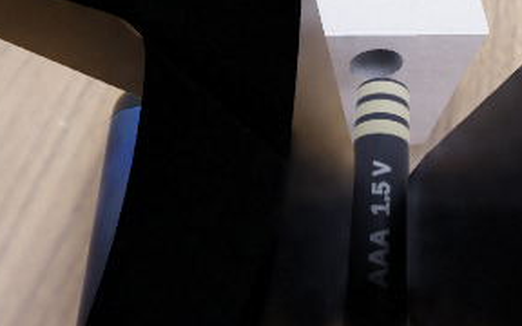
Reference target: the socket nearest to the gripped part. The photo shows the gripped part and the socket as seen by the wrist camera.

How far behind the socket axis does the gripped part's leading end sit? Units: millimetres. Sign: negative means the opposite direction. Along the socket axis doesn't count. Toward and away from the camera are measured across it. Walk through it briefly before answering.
Leading end at (383, 88), socket at (376, 64)
Gap along the axis ≈ 7.4 mm
Pushed straight in, it lands at (378, 55)
Its miss has a component of 8.3 px toward the viewer
Scale that way ≈ 2.62 px/mm
Offset = 8.3 / 2.62 = 3.2 mm
Answer: -3.2

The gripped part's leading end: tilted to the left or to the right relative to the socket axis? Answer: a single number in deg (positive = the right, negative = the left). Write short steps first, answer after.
Leading end at (383, 88)
30 mm back along its center line: (377, 245)
If it were straight, that would be at (403, 249)
The difference has a component of 24.7 px to the left
At about 6.29 px/mm, that's 24.7 / 6.29 = 3.9 mm
Its back end leans asin(3.9 / 30) = 7° that way, so its leading end points to the right
Answer: 7
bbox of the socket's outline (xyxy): [349, 49, 403, 78]
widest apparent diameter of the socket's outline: 55 px
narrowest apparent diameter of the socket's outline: 29 px
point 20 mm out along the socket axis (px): (387, 155)
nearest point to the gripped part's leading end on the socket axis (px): (380, 96)
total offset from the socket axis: 3.3 mm
